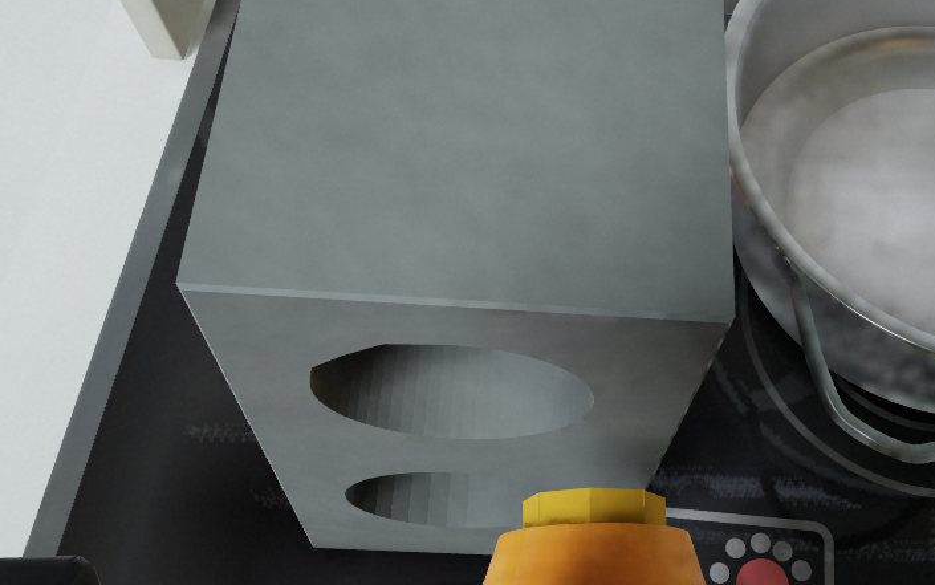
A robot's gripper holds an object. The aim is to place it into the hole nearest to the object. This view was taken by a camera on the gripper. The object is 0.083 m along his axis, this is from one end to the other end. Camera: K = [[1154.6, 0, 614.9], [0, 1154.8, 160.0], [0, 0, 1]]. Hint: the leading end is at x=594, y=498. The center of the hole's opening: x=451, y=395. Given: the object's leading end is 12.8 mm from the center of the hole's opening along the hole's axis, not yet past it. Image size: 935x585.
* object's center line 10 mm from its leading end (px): x=593, y=578
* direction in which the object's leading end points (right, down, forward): [0.00, -0.90, 0.43]
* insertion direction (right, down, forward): [0.02, -0.86, 0.51]
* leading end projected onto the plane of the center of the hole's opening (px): x=596, y=404
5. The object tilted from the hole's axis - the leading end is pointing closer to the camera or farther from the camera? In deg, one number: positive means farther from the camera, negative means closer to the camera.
-5
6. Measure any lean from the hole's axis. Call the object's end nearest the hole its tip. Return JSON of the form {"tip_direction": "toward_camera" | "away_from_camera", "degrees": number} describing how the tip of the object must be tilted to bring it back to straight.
{"tip_direction": "away_from_camera", "degrees": 5}
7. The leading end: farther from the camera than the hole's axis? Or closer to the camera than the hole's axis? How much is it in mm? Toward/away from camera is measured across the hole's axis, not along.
farther, 1.0 mm
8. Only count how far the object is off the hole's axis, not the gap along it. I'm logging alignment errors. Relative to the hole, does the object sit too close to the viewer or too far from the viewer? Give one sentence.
It sits too far from the viewer.
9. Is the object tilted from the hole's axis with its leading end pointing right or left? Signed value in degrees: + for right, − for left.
-2
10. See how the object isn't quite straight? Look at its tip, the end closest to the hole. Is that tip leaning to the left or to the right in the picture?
Left
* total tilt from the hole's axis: 5°
